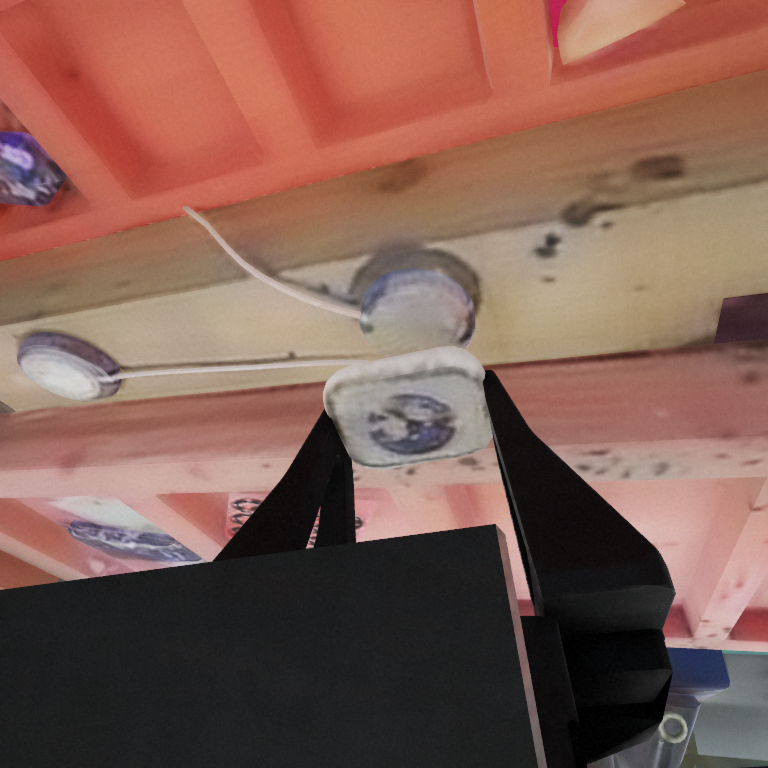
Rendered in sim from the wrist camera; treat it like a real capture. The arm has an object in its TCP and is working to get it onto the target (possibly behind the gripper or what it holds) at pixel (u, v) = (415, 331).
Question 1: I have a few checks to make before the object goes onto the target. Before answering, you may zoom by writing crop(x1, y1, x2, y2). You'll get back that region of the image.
crop(310, 230, 580, 500)
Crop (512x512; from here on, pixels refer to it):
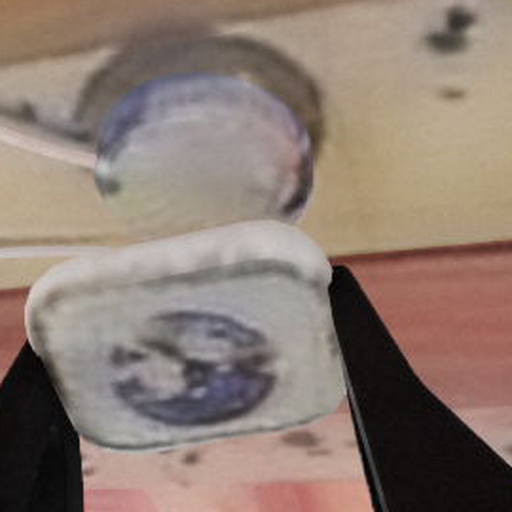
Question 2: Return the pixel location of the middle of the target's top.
(199, 192)
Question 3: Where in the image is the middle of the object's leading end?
(190, 320)
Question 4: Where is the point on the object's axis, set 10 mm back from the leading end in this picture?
(191, 366)
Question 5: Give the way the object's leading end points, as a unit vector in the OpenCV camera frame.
[0.02, -0.68, 0.74]
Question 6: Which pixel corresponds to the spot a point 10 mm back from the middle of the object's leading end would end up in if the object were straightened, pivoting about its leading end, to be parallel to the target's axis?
(185, 373)
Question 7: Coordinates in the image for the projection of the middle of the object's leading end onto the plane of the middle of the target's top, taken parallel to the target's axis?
(200, 228)
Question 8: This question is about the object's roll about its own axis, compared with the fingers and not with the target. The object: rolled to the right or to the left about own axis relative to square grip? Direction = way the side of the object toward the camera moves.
Left
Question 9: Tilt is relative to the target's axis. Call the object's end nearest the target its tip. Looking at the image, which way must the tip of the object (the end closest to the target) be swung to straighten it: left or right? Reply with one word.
right
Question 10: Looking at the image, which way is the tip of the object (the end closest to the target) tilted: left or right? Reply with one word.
left
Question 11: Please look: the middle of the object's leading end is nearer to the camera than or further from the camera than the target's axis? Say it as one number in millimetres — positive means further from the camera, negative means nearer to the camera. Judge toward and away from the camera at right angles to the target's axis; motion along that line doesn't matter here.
9
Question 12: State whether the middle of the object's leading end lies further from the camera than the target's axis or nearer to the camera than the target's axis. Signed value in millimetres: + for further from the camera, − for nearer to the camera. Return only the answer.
9
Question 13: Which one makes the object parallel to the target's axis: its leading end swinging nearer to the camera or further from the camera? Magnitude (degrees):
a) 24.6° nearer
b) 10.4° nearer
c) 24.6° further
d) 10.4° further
b
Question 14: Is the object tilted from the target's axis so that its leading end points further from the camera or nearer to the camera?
Further
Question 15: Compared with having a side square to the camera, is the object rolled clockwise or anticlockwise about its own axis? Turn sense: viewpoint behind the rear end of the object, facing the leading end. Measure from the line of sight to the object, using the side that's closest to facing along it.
Anticlockwise
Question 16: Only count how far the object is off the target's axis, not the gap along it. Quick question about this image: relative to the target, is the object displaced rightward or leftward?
It's displaced rightward.
